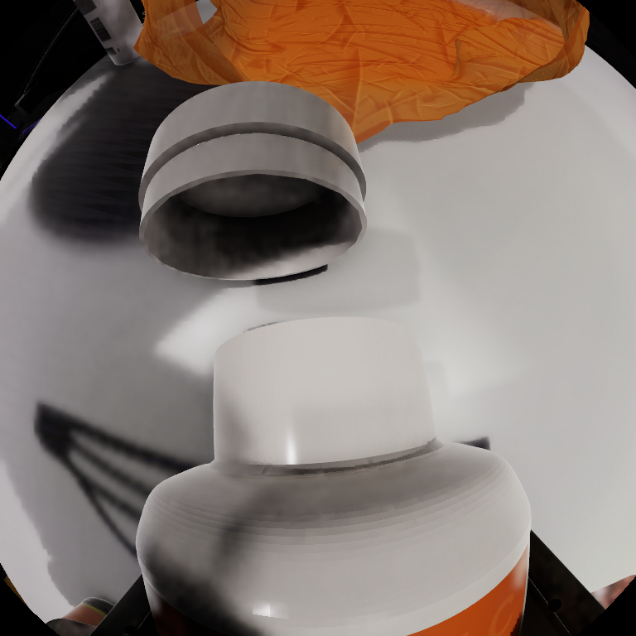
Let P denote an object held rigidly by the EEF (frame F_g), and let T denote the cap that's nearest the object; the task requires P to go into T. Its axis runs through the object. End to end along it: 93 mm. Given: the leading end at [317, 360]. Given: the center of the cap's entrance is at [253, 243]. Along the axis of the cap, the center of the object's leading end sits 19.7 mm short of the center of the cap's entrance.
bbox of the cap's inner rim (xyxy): [145, 173, 361, 278]
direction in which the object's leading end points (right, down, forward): [-0.08, -0.90, 0.42]
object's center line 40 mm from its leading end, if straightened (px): [341, 564]
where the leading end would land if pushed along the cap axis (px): [305, 247]
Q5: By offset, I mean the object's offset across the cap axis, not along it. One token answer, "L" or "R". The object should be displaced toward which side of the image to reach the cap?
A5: L
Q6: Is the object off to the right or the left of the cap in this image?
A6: The right
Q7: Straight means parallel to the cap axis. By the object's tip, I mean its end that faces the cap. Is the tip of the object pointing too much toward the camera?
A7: No
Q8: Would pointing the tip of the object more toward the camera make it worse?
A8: No
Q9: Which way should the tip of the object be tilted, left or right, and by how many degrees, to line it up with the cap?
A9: Left, 3 degrees
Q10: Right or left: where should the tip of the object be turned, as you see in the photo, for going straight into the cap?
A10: left
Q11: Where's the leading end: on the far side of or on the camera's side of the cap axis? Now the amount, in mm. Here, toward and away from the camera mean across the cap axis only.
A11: far side, 3.3 mm
